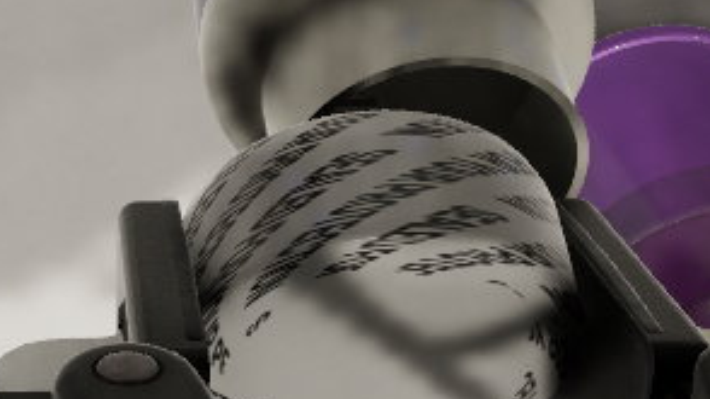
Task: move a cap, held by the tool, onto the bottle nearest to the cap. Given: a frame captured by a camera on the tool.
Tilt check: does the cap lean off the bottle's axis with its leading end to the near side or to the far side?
Near side

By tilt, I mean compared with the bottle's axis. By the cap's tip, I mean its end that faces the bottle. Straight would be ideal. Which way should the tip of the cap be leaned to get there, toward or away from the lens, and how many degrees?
Away from the lens, 5.4°

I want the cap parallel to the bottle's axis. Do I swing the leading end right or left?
Left

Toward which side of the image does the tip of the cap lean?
Right
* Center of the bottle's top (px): (433, 177)
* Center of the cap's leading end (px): (360, 233)
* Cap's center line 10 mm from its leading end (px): (373, 310)
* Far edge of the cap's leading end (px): (391, 336)
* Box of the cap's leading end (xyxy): [176, 105, 548, 341]
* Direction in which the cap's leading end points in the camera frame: [-0.03, -0.72, 0.69]
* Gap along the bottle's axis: 6.5 mm
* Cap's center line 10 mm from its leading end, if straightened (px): (376, 304)
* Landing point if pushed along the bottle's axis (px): (351, 191)
